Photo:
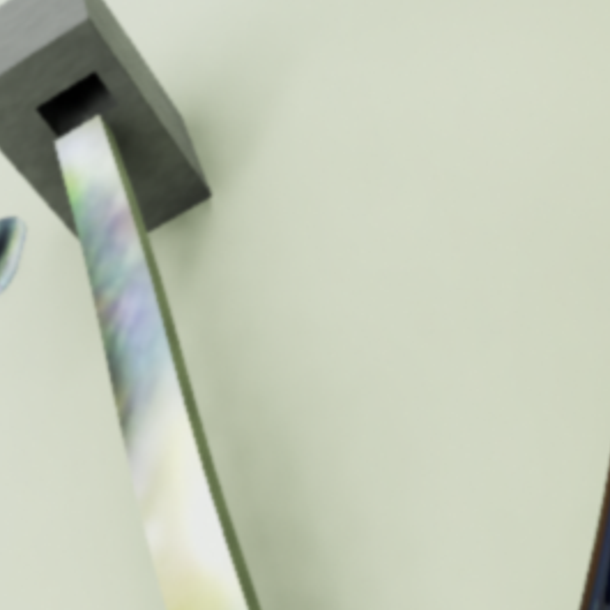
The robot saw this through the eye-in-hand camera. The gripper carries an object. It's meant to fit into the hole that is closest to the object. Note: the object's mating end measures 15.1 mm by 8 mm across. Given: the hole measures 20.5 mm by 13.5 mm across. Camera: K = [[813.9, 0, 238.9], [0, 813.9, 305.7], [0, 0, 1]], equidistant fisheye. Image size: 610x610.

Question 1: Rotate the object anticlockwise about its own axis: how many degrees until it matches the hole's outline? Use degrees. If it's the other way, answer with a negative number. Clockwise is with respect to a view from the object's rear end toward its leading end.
2

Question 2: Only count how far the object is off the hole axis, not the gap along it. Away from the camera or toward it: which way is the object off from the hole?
away

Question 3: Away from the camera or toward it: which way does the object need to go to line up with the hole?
toward

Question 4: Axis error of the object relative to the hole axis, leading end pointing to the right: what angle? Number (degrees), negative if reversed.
-4

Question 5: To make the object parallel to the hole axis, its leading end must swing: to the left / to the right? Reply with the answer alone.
right

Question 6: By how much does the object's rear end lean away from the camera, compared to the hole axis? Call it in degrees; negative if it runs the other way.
7

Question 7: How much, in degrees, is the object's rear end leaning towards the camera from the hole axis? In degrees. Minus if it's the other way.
-7

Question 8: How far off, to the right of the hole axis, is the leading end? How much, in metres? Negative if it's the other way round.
0.000

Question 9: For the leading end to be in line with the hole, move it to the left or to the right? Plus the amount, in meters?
0.000 m

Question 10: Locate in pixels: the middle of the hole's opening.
(77, 106)

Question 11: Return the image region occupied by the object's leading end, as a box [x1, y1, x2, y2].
[54, 114, 112, 158]

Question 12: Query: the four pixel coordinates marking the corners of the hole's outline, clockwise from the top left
(35, 108), (94, 71), (119, 104), (60, 140)

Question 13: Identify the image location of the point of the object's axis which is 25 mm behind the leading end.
(100, 192)

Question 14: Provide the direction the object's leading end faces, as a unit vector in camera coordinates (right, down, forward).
[-0.31, -0.73, 0.60]

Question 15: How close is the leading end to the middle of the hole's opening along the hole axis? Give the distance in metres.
0.007 m

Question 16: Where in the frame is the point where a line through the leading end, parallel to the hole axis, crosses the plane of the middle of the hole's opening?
(81, 124)

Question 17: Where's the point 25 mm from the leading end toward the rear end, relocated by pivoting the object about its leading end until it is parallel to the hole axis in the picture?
(92, 184)
